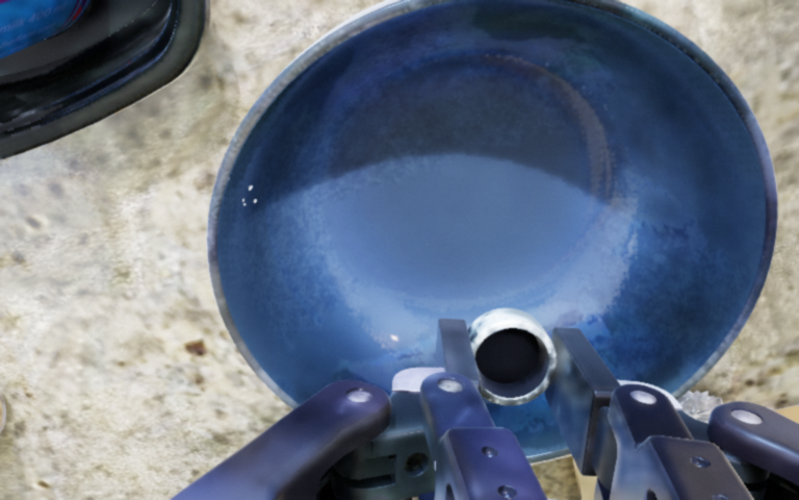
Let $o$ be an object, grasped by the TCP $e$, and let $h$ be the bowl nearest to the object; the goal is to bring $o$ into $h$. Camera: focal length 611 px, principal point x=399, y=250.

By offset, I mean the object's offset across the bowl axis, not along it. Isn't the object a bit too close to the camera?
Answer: No

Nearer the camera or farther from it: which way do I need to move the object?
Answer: Nearer the camera.

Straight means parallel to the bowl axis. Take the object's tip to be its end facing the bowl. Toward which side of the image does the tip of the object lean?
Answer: Left

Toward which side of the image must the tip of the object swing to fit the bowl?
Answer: Right

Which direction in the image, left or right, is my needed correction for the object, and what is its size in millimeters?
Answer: Left, 2 mm

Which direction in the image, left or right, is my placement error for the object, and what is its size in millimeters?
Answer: Right, 2 mm

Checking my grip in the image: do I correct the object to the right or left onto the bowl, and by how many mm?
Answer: Left, 2 mm

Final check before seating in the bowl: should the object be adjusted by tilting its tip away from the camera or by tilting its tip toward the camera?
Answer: It should be adjusted by tilting its tip 19° toward the camera.

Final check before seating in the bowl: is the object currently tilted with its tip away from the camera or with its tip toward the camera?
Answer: It is tilted with its tip 19° away from the camera.
